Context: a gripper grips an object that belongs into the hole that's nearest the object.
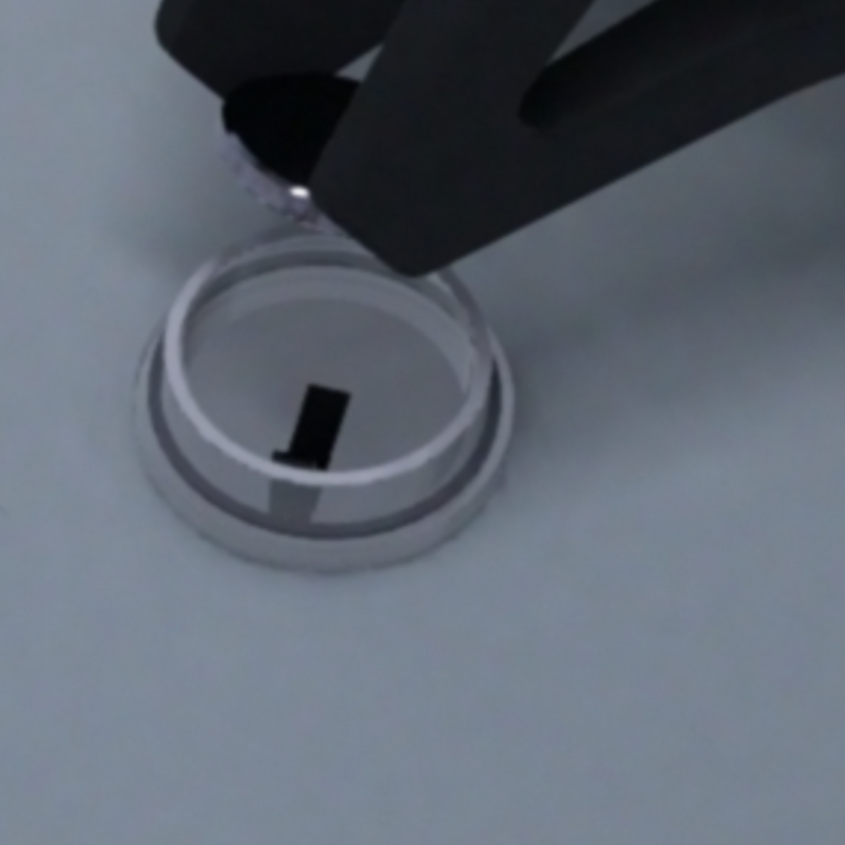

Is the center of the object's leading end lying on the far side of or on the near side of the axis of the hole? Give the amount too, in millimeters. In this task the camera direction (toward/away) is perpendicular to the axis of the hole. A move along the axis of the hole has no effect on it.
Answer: Far side, 0.1 mm
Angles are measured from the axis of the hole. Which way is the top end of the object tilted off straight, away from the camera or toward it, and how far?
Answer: Away from the camera, 22 degrees
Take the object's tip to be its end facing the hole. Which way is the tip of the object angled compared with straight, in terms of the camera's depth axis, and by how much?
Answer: Toward the camera, 22°
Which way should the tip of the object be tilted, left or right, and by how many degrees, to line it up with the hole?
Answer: Right, 13 degrees
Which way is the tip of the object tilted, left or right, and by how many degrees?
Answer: Left, 13 degrees
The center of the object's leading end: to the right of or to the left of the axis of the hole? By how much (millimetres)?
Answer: Left, 0.2 mm
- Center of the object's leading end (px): (338, 176)
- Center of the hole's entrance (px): (327, 352)
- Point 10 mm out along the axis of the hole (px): (333, 273)
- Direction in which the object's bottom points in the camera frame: [-0.28, 0.80, 0.52]
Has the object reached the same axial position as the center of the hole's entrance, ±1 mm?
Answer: No
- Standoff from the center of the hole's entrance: 21.8 mm
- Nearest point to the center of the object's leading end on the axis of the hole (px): (341, 178)
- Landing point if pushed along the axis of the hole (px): (325, 350)
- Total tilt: 25°
